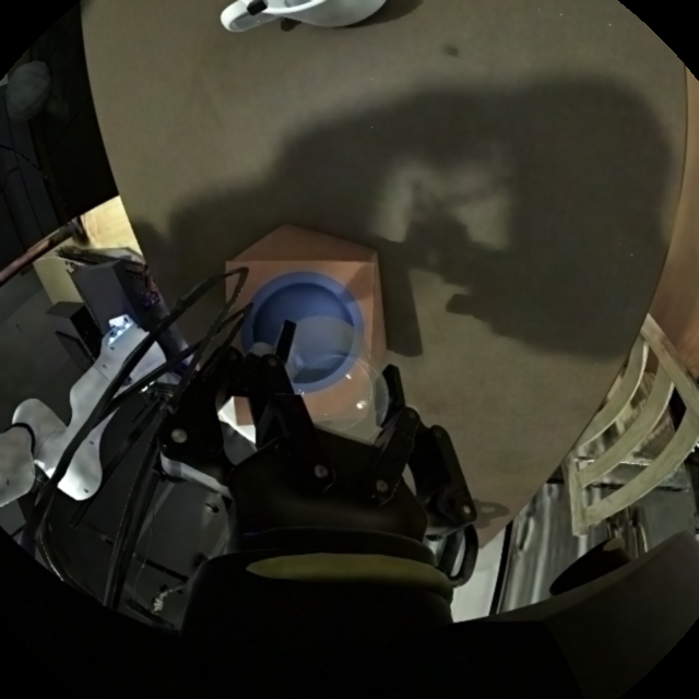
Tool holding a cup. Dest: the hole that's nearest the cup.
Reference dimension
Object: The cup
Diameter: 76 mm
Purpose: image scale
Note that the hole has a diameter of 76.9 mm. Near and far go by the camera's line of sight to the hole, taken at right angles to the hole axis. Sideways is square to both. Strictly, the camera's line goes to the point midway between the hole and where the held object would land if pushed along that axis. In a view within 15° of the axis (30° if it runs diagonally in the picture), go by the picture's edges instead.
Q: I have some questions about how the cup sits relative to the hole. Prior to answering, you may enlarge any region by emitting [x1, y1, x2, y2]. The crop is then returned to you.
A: [180, 260, 410, 490]
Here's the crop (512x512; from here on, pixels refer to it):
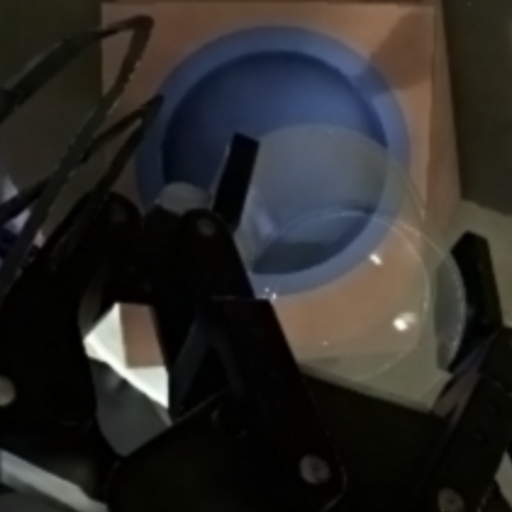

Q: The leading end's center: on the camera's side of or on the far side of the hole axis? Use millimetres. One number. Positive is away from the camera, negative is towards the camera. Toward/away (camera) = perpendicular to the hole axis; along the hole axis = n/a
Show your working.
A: Leading end at (314,238), hole at (275,166)
Gap along the axis ≈ 8.2 mm
Pushed straight in, it lands at (310,231)
Its miss has a component of 73.4 px away from the camera
Scale that way ≈ 2.84 px/mm
Offset = 73.4 / 2.84 = 25.8 mm
Answer: 25.8

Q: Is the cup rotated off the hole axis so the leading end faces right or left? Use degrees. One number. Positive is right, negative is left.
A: 0

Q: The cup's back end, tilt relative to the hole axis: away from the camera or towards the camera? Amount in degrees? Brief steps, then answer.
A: Leading end at (314,238)
50 mm back along its center line: (335,279)
If it were straight, that would be at (344,297)
The difference has a component of 19.3 px towards the camera
At about 3.46 px/mm, that's 19.3 / 3.46 = 5.6 mm
Its back end leans asin(5.6 / 50) = 6° that way, so its leading end points away from the camera
Answer: 6° towards

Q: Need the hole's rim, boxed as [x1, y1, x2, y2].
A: [159, 50, 388, 274]

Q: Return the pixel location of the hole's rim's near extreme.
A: (224,62)

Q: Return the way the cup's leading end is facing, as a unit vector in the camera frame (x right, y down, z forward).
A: [-0.20, -0.16, 0.97]
